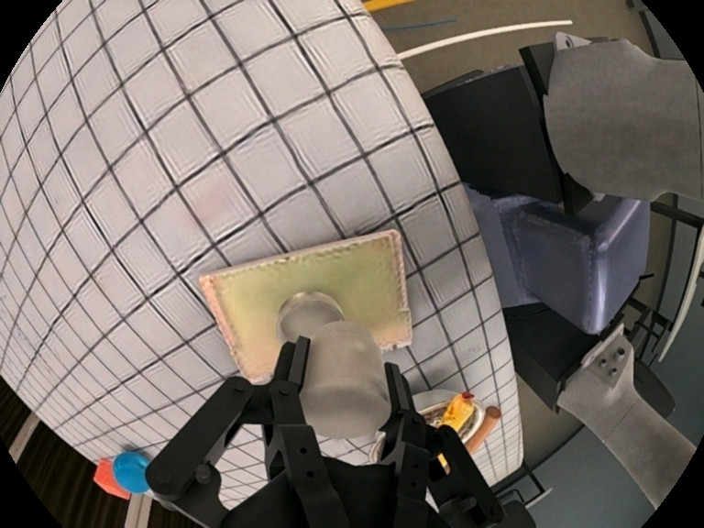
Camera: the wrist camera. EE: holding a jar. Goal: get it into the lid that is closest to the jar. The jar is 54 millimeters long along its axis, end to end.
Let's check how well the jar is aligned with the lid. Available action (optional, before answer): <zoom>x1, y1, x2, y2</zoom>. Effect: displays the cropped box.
<zoom>240, 250, 430, 440</zoom>
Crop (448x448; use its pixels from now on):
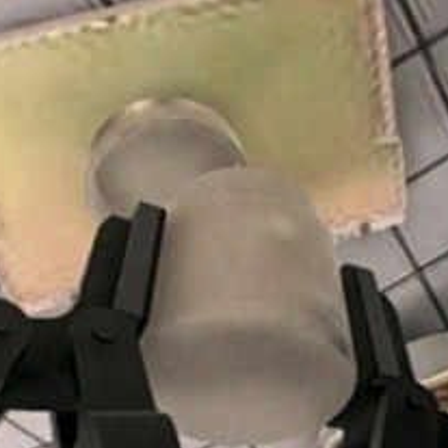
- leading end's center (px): (241, 230)
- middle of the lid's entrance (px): (167, 190)
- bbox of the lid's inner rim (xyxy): [91, 124, 242, 248]
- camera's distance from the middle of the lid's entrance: 18.0 cm
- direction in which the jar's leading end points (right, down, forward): [-0.03, -0.38, 0.93]
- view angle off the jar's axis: 40°
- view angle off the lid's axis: 35°
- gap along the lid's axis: 15 mm
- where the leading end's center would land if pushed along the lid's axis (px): (232, 198)

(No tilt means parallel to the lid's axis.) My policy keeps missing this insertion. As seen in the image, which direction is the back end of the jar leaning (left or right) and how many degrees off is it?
Left, 10 degrees

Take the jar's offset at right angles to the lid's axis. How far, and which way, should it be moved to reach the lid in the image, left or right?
18 mm left

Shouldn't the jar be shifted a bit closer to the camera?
Yes

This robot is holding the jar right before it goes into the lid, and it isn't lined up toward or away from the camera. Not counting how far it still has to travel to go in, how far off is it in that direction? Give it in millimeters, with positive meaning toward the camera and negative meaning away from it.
-7 mm
